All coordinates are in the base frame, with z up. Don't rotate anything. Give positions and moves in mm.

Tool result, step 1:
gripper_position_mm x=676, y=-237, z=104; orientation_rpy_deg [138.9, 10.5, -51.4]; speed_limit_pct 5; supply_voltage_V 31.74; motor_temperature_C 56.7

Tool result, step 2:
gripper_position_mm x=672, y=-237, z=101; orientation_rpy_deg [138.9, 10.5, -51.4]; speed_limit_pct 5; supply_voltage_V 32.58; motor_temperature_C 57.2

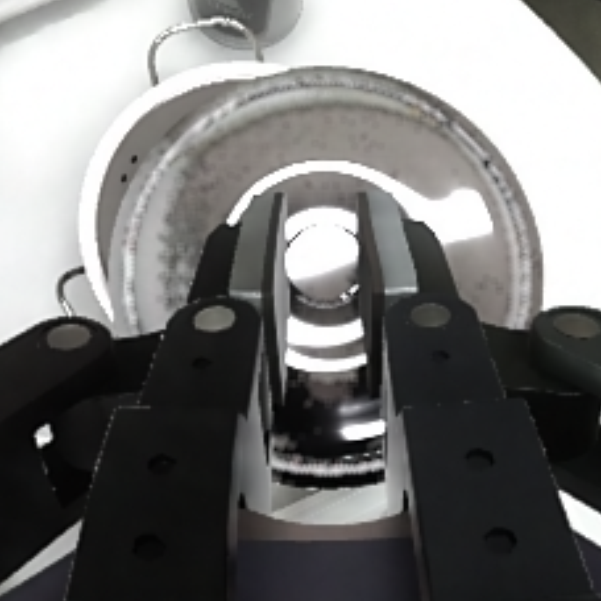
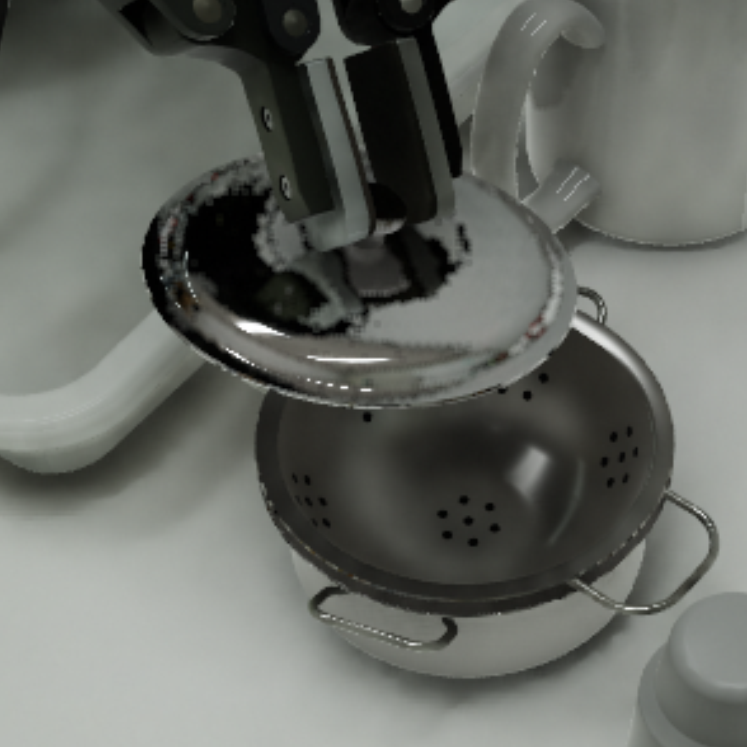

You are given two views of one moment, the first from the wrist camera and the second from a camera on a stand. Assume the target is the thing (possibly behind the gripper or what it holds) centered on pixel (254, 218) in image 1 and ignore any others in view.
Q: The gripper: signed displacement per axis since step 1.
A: x=-4, y=0, z=-3
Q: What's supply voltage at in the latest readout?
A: 32.58 V
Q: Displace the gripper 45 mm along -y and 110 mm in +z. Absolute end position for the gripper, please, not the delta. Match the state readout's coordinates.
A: x=672, y=-282, z=211
